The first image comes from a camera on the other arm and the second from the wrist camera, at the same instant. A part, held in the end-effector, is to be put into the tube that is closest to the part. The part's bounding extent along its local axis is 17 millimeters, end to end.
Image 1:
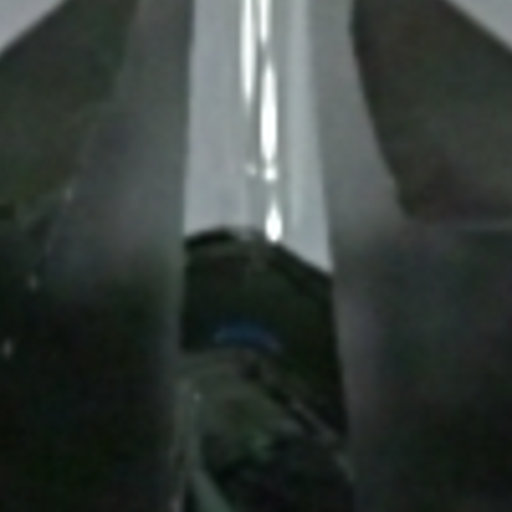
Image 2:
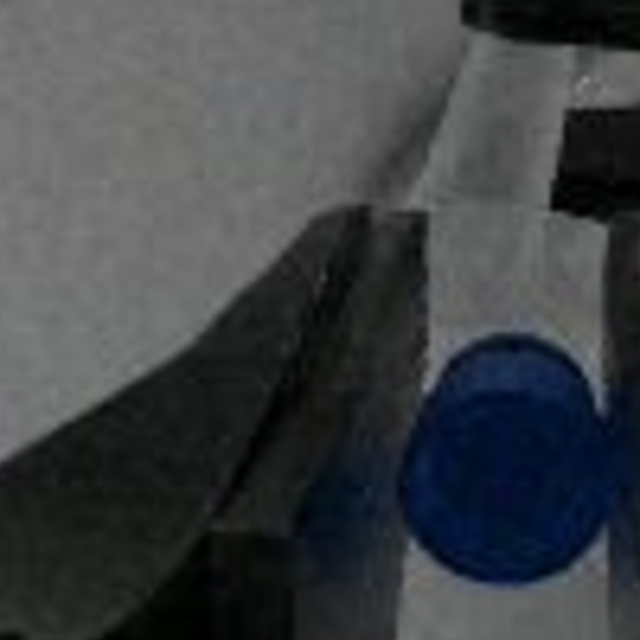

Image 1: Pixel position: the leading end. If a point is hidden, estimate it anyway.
(246, 350)

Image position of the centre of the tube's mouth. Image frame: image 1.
(262, 205)

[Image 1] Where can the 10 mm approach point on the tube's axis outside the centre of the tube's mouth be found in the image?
(263, 242)

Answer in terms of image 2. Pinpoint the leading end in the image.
(513, 402)

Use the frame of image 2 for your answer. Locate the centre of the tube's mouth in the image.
(465, 263)

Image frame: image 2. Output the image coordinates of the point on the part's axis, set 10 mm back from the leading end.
(508, 452)

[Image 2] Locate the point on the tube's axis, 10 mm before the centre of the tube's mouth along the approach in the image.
(451, 311)

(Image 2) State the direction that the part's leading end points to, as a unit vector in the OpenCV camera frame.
[0.04, -0.06, 1.00]

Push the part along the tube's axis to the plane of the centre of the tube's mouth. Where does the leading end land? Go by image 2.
(545, 234)

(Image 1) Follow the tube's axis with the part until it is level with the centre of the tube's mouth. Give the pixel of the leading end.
(239, 246)

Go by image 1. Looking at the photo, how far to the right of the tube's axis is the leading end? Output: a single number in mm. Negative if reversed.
-3.3

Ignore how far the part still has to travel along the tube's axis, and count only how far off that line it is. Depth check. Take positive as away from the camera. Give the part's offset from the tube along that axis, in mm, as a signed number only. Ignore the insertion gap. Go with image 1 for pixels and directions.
-6.5

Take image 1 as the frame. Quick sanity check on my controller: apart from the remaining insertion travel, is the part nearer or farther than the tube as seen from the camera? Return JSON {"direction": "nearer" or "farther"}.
{"direction": "nearer"}

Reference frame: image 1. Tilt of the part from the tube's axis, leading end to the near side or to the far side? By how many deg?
Can't tell exactly from this view: somewhere between 7.0 degrees to the near side and 21.0 degrees to the far side. A closer look or another angle would help.

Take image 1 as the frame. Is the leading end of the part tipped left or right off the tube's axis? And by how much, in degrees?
Hard to tell from this view: probably between 13.0 degrees left and 15.0 degrees right. A closer look or another angle would help.

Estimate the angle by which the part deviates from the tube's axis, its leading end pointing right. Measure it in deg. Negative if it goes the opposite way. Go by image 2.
-1.0
